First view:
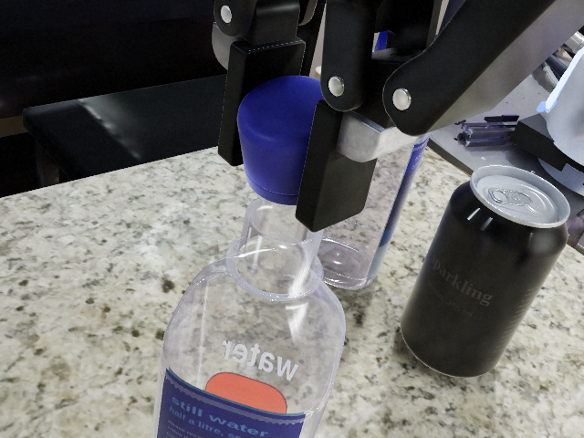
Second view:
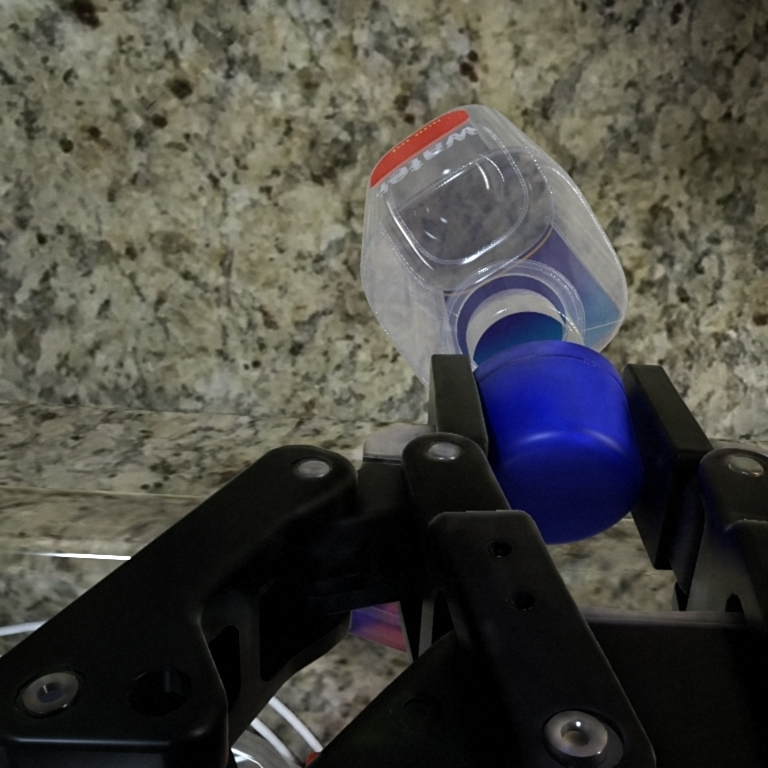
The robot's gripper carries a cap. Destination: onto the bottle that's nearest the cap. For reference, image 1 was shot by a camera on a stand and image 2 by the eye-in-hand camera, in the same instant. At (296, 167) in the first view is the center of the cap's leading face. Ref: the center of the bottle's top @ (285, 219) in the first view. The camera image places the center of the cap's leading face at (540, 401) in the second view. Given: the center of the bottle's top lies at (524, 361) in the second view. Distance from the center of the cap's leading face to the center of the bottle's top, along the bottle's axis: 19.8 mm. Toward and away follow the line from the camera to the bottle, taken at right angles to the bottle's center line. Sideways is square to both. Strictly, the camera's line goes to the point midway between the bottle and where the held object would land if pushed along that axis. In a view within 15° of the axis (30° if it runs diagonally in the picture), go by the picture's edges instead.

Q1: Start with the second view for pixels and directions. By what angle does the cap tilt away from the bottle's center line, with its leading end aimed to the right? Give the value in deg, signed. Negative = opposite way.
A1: 8
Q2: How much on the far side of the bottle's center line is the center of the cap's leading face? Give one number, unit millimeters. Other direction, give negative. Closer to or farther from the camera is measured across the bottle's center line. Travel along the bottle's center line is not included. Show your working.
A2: The second view: leading end at (540, 401), bottle at (524, 361)
The first view: leading end at (296, 167), bottle at (285, 219)
Let g be the gap along the axis, d the offset away from the second view's camera, and s the offset to the right in the second view
s ≈ -0.1 mm
In the second view it looks 8.2 mm out along the axis: 0.39 g + 0.92 d = 8.2
In the first view it looks 15.7 mm out along the axis: 0.8 g - 0.57 d - 0.17 s = 15.7
Solving: g = 19.9 mm, d = 0.5 mm
Final answer: 0.5
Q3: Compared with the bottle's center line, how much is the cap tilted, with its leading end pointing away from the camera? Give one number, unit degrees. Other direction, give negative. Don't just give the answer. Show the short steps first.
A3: If it were straight, the cap would be seen about 26° from end-on
It's seen about 44° from end-on
Its back end leans 44 - 26 = 18° further from the camera, so its leading end points nearer to the camera
Final answer: -18
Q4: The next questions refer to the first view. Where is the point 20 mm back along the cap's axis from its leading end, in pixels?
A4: (291, 115)
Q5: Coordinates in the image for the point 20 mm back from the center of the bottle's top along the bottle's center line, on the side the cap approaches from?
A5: (298, 165)
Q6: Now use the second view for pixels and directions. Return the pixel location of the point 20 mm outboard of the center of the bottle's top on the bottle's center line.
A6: (540, 399)
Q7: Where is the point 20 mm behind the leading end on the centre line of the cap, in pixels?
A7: (554, 482)
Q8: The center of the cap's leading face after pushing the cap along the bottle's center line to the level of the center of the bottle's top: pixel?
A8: (525, 363)
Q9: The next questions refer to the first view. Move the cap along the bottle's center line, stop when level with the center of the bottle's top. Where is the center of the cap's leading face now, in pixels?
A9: (284, 219)
